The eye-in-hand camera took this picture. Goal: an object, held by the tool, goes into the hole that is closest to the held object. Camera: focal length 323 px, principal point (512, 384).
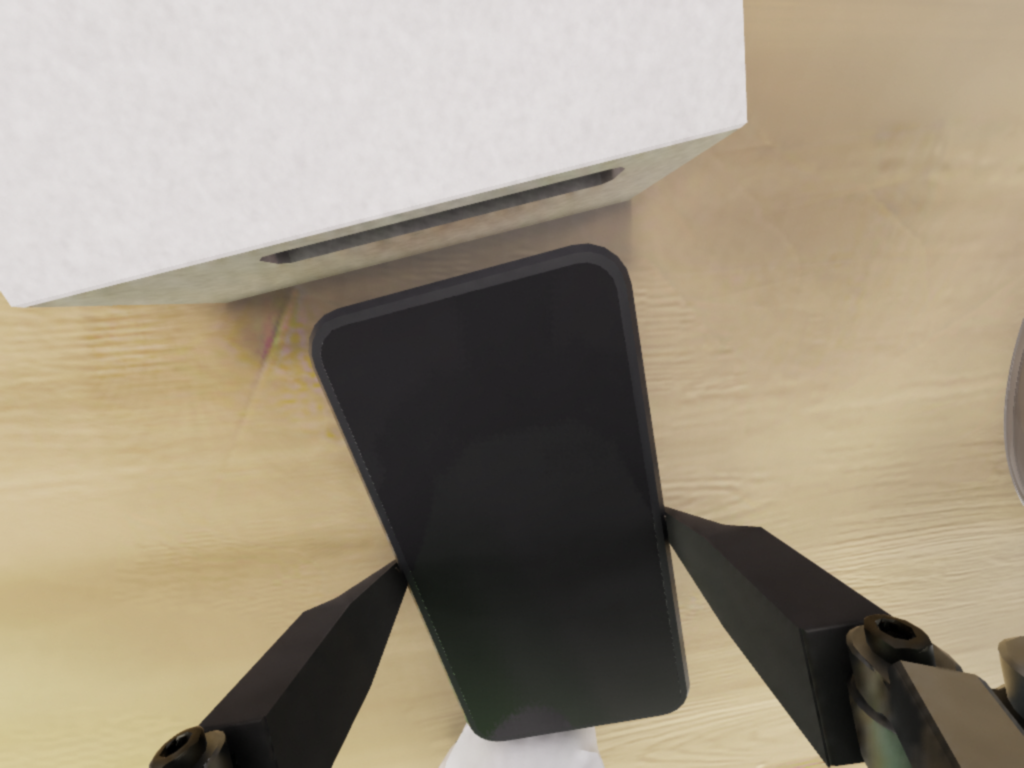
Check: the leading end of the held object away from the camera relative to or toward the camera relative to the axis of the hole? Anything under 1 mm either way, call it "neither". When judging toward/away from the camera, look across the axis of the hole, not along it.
away

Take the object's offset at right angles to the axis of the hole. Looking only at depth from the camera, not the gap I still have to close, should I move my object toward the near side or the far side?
Toward the near side.

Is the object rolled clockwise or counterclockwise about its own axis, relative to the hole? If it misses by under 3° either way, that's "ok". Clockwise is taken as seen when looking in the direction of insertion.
counterclockwise

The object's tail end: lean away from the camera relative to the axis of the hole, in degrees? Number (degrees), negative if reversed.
-1

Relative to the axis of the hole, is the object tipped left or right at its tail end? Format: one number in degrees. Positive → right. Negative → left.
0

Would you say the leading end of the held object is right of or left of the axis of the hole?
left

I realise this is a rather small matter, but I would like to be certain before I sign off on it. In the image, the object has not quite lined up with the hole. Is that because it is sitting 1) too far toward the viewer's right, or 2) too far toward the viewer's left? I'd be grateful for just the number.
2
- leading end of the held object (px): (454, 278)
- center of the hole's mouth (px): (446, 217)
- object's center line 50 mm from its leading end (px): (505, 455)
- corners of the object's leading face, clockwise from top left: (313, 314), (597, 237), (588, 243), (334, 312)
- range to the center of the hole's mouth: 8.5 cm
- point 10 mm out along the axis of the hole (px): (459, 262)
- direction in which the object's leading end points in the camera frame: [-0.25, -0.93, -0.27]
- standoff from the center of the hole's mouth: 13 mm
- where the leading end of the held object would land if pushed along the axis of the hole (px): (438, 221)
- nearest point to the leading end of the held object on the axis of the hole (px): (462, 275)
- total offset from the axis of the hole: 3 mm
